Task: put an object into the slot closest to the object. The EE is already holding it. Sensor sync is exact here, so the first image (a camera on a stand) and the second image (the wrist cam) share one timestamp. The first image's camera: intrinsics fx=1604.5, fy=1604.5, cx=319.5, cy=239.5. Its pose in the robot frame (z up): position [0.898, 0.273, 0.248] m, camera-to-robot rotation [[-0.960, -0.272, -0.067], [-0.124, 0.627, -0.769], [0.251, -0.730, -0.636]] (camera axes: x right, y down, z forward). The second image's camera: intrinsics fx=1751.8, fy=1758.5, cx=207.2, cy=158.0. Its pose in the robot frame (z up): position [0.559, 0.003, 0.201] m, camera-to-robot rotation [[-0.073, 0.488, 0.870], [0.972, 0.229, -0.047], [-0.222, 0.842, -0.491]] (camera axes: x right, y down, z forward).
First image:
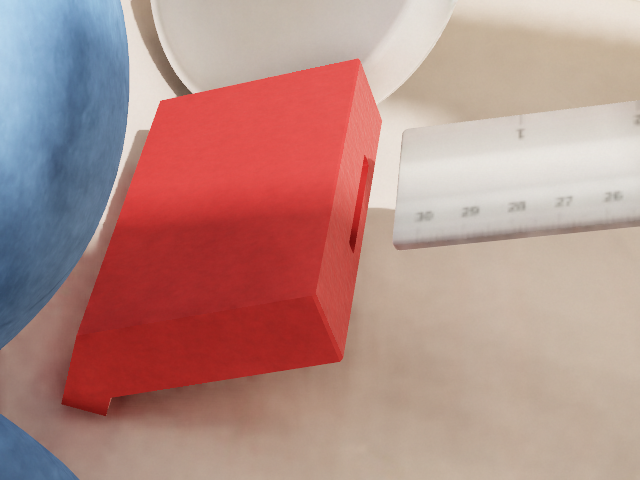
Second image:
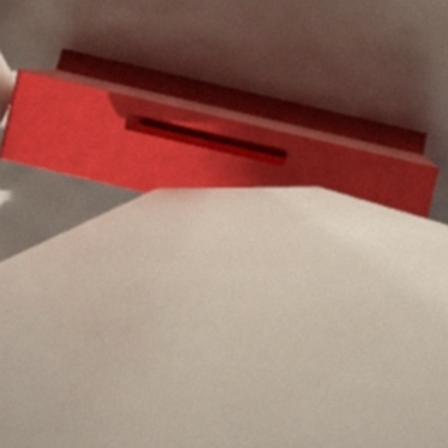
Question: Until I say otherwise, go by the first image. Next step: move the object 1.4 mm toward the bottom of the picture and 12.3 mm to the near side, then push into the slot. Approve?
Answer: Not yet. That move goes the wrong way. Swing the object's tail end 4° toward the top of the picture, pivoting on its leading end. Turn it 14° clockwise, as seen from its tail end. Move the object 1.4 mm toward the bottom of the picture and 12.3 mm to the far side. Then push it straight in.
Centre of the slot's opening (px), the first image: [359, 202]
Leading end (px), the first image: [397, 188]
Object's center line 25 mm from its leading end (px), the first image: [510, 176]
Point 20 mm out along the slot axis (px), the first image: [443, 186]
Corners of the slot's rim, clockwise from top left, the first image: [364, 153], [368, 164], [353, 255], [348, 243]
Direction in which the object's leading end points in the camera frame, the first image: [-0.95, 0.10, 0.29]
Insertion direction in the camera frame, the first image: [-0.94, 0.17, 0.29]
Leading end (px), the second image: [237, 194]
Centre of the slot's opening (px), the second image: [205, 139]
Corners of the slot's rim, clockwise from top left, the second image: [126, 112], [288, 150], [284, 166], [123, 129]
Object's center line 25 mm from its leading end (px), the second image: [239, 197]
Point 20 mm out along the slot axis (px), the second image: [199, 143]
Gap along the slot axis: 12.5 mm
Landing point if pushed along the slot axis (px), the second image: [240, 190]
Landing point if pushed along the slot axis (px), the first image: [343, 199]
